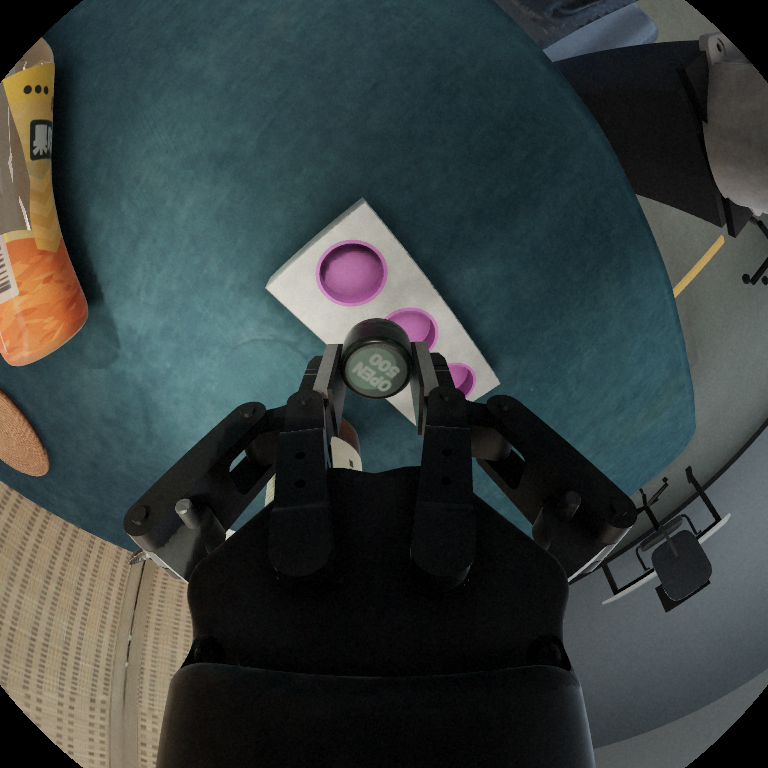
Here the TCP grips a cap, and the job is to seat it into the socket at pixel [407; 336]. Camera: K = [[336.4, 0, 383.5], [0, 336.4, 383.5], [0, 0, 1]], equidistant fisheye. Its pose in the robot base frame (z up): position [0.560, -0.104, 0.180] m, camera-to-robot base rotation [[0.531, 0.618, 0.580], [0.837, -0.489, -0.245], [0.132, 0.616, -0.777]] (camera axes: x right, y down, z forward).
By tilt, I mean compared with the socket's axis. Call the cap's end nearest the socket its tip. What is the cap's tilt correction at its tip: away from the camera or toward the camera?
The tip needs 5° toward the camera.
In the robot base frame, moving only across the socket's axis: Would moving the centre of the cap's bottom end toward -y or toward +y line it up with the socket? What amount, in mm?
+y, 9 mm
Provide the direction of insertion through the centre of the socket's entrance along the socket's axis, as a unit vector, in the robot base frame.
[0.00, 0.00, -1.00]
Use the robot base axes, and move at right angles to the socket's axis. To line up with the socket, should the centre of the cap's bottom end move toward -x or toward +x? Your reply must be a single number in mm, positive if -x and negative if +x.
-26
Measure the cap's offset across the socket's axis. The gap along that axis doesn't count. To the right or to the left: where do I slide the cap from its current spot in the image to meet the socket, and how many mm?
To the right, 16 mm
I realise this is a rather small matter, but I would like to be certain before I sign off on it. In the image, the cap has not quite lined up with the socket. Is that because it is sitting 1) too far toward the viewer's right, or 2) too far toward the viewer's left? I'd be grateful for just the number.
2
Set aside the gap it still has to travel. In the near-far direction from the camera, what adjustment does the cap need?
Move it farther from the camera.
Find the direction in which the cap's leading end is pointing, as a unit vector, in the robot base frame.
[0.11, 0.07, -0.99]
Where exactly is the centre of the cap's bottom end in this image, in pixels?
[377, 348]
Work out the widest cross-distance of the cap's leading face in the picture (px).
67 px
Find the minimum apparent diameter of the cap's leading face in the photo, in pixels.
59 px
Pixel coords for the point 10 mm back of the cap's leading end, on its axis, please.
[376, 360]
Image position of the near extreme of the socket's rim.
[400, 312]
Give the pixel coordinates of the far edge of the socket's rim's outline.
[413, 358]
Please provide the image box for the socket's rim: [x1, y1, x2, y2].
[379, 310, 435, 359]
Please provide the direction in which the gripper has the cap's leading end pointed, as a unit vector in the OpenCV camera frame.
[-0.01, -0.58, 0.82]
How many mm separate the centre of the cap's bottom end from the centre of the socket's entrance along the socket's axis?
38 mm
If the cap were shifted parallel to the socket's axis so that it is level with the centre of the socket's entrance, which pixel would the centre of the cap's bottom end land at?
[369, 311]
